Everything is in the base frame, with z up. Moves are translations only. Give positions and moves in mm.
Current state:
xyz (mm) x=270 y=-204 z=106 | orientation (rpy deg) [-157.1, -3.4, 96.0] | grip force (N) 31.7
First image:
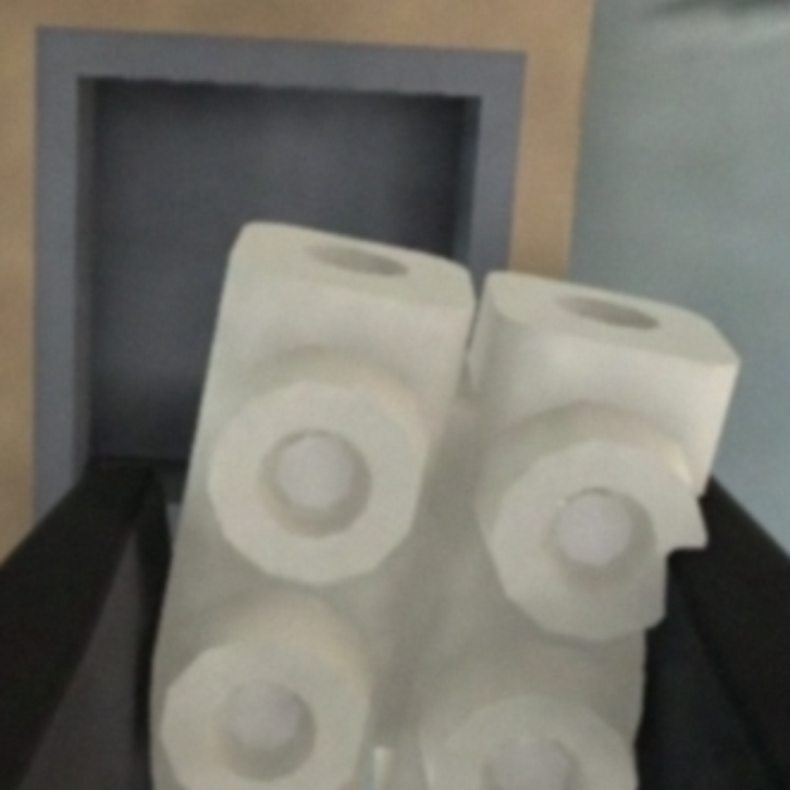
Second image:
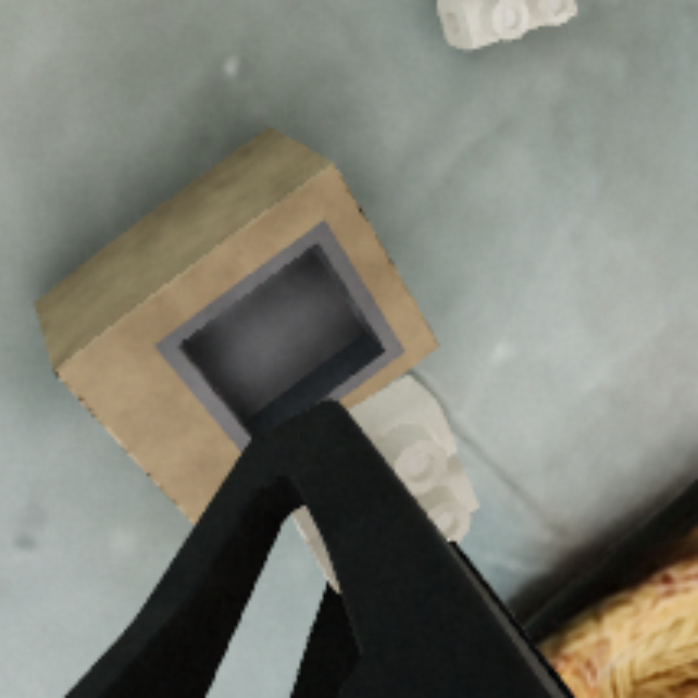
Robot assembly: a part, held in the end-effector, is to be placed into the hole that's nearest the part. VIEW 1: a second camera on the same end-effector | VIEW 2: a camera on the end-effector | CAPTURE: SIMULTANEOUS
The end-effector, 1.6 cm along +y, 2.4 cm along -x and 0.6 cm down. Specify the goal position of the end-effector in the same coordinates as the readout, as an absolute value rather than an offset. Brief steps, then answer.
Now at x=270 y=-204 z=106
Move by x=-24 y=16 z=-6
x: 270 - 24 = 246
y: -204 + 16 = -188
z: 106 - 6 = 100
Answer: x=246 y=-188 z=100
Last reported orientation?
[-157.1, -3.4, 96.0]
